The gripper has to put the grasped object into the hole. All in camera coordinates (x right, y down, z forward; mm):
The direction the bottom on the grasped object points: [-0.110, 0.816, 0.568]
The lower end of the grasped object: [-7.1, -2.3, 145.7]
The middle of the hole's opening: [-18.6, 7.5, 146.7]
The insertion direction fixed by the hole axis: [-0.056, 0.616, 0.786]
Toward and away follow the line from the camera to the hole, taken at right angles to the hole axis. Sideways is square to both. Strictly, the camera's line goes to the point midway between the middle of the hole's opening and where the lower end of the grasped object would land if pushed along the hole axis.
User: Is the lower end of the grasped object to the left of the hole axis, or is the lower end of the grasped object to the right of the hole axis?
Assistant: right
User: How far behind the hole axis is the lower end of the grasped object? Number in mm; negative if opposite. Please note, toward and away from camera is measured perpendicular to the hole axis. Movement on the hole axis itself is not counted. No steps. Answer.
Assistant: 6
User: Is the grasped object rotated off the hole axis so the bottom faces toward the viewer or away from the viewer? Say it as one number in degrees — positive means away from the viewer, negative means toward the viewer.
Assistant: -16.8
